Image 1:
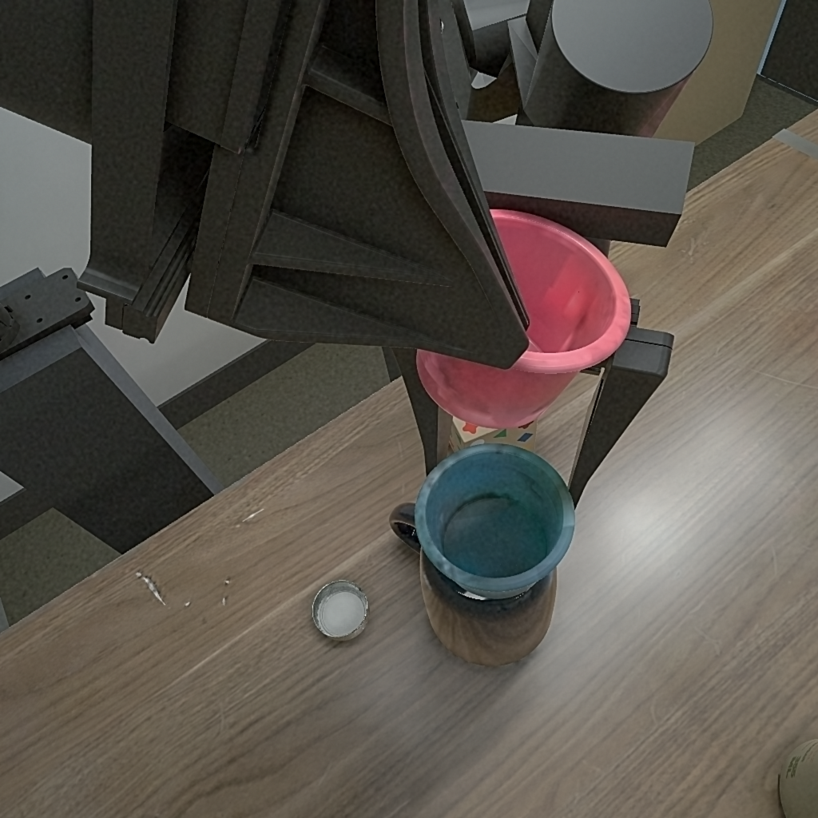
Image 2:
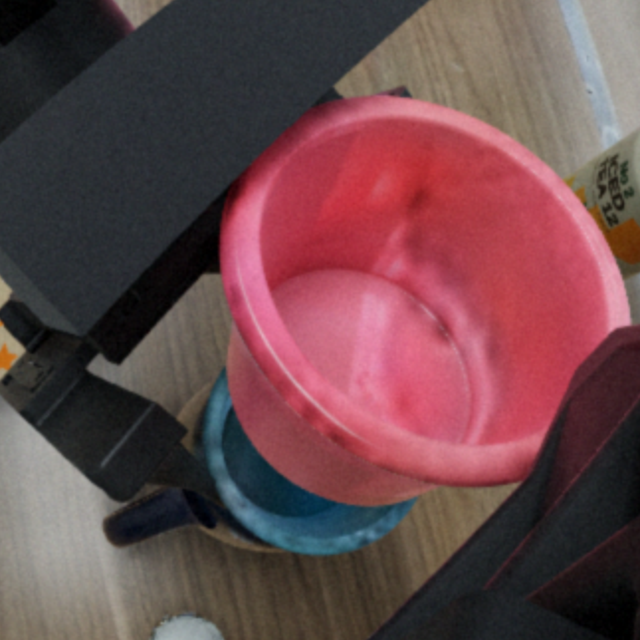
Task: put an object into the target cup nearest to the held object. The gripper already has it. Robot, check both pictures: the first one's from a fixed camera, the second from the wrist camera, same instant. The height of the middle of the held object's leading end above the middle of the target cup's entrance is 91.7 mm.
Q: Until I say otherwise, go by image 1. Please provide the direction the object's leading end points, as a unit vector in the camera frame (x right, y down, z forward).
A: [-0.17, 0.58, 0.80]
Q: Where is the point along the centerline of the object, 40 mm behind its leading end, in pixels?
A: [518, 293]
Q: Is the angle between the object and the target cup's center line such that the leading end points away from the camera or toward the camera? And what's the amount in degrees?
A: toward, 4 deg
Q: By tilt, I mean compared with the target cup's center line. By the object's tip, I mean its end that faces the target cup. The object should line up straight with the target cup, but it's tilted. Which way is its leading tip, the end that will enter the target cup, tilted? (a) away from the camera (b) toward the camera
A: b
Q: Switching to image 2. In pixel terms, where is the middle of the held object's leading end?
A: [354, 381]
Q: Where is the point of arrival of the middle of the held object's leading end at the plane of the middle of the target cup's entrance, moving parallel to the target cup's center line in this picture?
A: [273, 417]
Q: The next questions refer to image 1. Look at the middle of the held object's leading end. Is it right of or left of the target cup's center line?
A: left
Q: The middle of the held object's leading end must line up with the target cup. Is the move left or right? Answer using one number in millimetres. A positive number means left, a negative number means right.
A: -2
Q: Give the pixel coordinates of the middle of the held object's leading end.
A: [485, 371]
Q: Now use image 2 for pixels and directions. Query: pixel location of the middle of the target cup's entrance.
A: [322, 436]
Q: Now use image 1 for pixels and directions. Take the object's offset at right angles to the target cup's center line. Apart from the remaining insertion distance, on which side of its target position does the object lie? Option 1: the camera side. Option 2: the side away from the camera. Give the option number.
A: 2
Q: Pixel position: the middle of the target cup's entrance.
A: [493, 511]
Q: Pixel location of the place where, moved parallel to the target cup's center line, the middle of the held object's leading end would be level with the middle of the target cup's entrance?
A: [489, 479]
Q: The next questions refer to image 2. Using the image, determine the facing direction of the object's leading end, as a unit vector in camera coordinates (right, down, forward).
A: [-0.41, 0.49, 0.77]
